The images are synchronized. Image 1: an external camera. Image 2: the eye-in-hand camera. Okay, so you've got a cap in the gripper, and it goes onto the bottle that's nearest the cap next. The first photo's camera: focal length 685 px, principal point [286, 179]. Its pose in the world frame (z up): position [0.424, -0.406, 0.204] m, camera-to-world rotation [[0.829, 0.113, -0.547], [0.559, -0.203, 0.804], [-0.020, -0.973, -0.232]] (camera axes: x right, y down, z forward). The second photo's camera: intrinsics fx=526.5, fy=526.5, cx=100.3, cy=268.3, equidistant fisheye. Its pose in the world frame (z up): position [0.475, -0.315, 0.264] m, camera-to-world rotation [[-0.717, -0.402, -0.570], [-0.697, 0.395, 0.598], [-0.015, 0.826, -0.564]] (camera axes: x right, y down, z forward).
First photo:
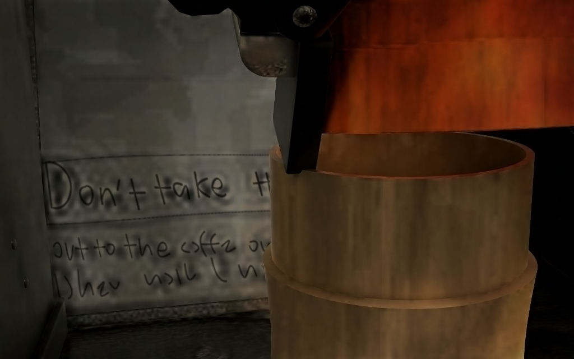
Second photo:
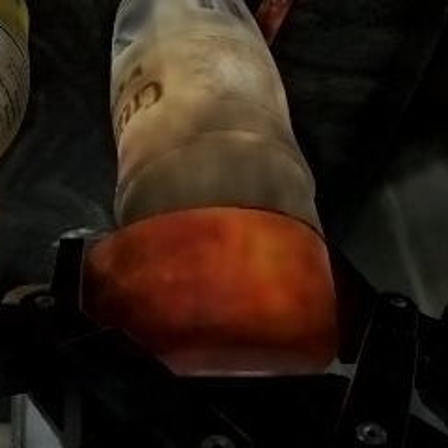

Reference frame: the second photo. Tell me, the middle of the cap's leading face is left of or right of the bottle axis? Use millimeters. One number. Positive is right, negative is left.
-6.8
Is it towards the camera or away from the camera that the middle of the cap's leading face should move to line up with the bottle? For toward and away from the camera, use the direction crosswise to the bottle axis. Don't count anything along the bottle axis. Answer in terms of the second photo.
Away
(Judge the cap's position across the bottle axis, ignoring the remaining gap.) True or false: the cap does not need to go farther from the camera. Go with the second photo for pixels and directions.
False
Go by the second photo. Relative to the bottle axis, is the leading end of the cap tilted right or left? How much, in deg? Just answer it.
2.0° right
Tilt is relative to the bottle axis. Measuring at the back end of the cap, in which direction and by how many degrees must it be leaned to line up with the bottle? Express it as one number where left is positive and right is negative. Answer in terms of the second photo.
-2.0°
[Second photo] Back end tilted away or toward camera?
away
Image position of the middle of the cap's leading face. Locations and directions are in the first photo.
[451, 125]
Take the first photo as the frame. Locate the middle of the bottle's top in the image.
[398, 148]
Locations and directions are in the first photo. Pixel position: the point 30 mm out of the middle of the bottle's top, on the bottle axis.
[400, 34]
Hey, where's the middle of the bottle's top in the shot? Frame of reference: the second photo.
[226, 275]
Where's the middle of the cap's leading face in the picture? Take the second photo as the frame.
[204, 274]
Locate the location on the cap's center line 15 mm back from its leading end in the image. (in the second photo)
[208, 321]
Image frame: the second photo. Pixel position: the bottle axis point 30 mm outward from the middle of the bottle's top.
[236, 357]
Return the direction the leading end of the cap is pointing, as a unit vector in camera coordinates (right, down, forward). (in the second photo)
[0.02, -0.89, 0.45]
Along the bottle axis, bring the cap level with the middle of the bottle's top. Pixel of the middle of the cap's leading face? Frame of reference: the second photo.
[202, 254]
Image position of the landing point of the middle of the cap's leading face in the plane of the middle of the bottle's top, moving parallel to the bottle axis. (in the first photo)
[450, 154]
